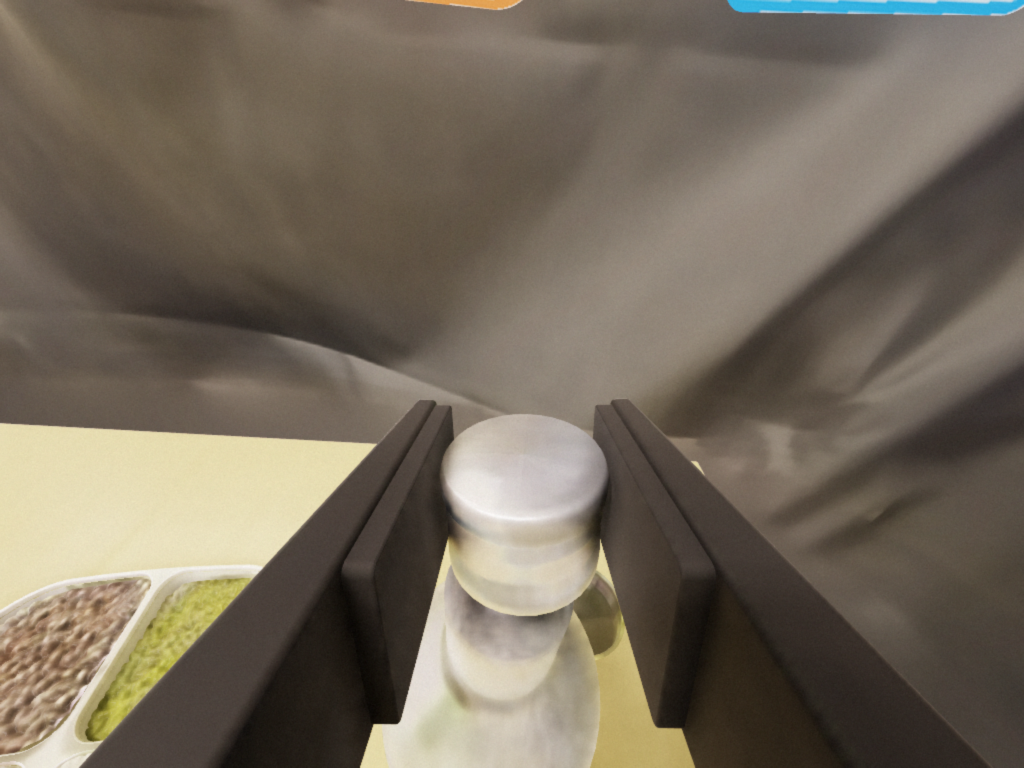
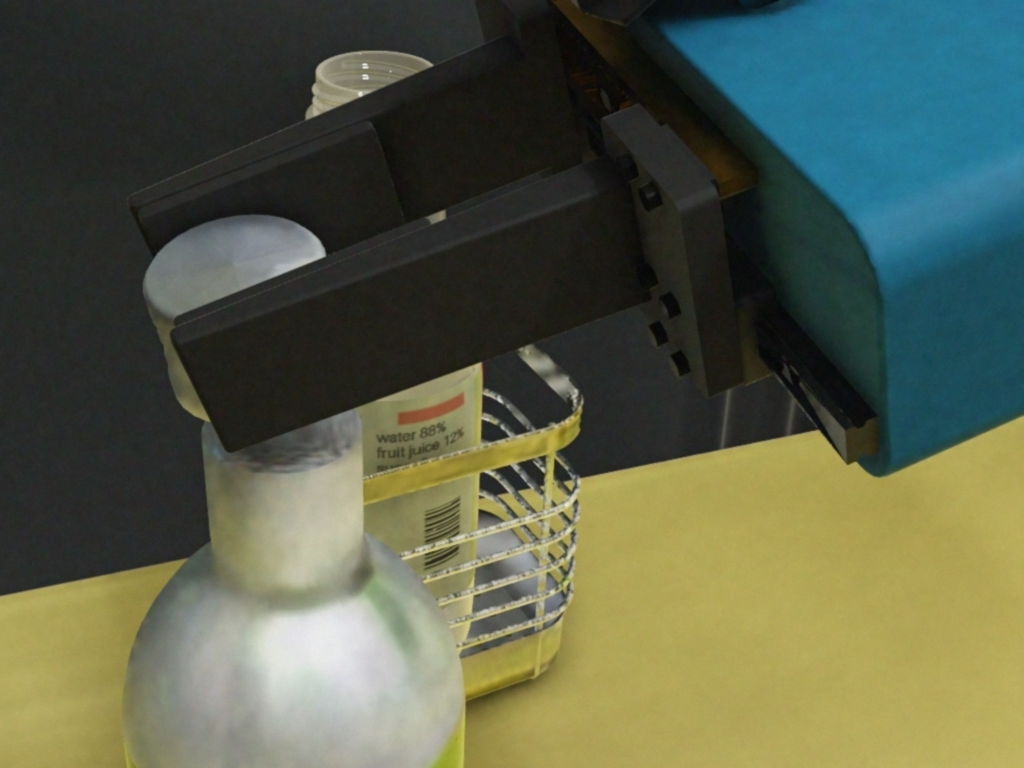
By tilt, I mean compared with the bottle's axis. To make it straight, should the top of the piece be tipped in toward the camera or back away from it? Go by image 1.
It should be tipped 9 degrees in toward the camera.
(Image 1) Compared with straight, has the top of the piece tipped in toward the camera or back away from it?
It has tipped 9 degrees back away from the camera.
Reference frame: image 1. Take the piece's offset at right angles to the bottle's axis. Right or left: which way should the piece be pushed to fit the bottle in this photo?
It should be pushed to the left.
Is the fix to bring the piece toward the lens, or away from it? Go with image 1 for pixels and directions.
Toward the lens, 3.0 mm.
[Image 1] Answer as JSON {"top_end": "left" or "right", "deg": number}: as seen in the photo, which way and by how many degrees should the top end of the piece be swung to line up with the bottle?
{"top_end": "right", "deg": 7}
